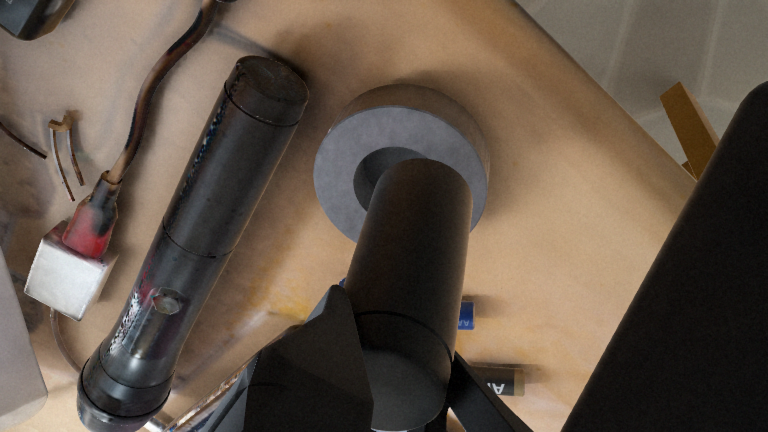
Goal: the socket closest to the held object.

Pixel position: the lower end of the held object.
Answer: [422, 201]

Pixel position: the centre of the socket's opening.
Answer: [398, 188]

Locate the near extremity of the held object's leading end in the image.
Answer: [435, 159]

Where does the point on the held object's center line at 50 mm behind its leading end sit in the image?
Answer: [402, 293]

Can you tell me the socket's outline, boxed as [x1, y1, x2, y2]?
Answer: [353, 146, 444, 226]

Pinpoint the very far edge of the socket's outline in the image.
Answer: [388, 224]

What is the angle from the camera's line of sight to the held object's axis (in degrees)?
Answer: 34°

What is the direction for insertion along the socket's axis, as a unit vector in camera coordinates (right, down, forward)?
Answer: [0.18, -0.54, 0.82]

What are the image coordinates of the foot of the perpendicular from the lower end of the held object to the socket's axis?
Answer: [384, 229]

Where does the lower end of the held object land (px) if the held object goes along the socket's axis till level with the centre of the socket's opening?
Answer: [433, 160]

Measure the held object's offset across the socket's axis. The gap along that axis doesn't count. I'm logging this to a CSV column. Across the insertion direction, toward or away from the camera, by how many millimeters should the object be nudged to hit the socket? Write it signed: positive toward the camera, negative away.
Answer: -17.0

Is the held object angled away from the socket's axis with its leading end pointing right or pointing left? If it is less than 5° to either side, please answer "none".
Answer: none
